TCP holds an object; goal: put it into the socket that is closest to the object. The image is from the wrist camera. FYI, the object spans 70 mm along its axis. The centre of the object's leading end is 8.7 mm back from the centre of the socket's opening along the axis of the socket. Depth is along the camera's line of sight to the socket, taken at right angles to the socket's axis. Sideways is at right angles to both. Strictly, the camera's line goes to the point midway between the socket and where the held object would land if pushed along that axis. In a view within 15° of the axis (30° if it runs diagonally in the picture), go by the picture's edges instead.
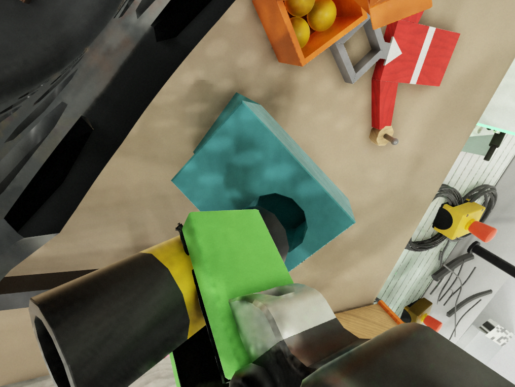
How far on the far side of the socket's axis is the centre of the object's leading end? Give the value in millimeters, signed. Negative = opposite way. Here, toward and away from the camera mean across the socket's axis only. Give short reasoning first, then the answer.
Leading end at (260, 237), socket at (274, 224)
Gap along the axis ≈ 8.7 mm
Pushed straight in, it lands at (264, 229)
Its miss has a component of 8.7 px further from the camera
Scale that way ≈ 2.16 px/mm
Offset = 8.7 / 2.16 = 4.0 mm
So: 4.0
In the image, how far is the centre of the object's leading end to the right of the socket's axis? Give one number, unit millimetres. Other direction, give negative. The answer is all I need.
-2.7
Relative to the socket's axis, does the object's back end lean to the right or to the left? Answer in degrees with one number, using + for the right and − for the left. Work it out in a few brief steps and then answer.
Leading end at (260, 237)
50 mm back along its center line: (143, 306)
If it were straight, that would be at (212, 328)
The difference has a component of 75.4 px to the left
At about 4.1 px/mm, that's 75.4 / 4.1 = 18.4 mm
Its back end leans asin(18.4 / 50) = 22° that way, so its leading end points to the right
So: -22
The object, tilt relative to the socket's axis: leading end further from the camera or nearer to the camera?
Nearer
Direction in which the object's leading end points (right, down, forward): [0.61, -0.23, 0.76]
